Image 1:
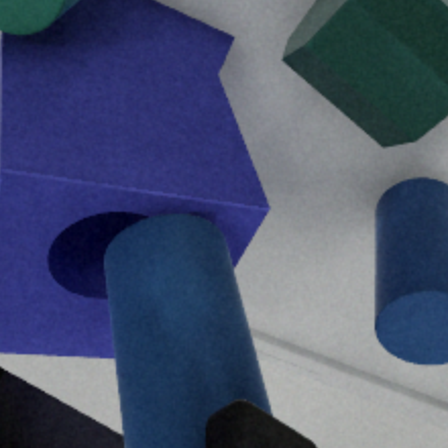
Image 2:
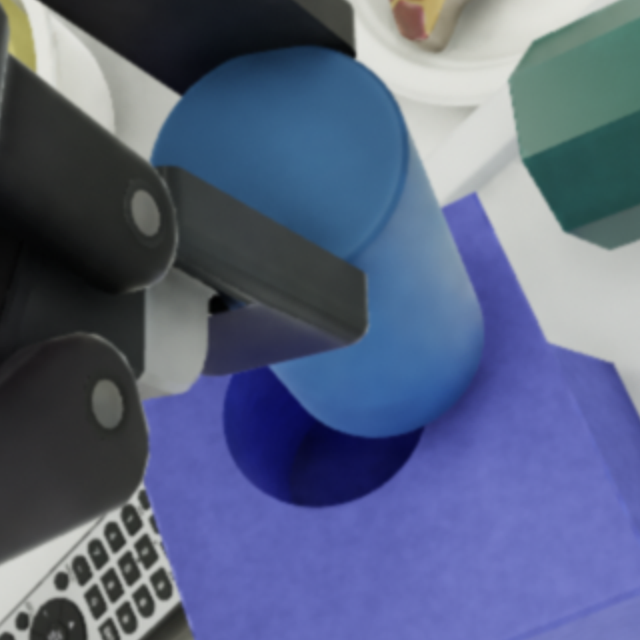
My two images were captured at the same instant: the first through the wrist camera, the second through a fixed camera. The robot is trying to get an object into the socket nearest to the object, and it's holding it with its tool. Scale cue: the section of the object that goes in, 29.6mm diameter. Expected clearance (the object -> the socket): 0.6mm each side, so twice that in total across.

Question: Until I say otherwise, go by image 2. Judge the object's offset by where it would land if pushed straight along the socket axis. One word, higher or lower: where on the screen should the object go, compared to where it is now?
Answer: lower

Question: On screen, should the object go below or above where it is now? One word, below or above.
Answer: below

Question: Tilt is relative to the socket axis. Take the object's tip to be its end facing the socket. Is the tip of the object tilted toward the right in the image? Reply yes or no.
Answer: no

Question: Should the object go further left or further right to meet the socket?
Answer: left

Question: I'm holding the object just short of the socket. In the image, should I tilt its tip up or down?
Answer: Down

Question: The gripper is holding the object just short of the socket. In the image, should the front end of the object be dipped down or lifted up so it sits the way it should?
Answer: down

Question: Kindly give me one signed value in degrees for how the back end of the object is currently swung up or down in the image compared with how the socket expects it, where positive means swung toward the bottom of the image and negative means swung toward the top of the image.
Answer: +3°
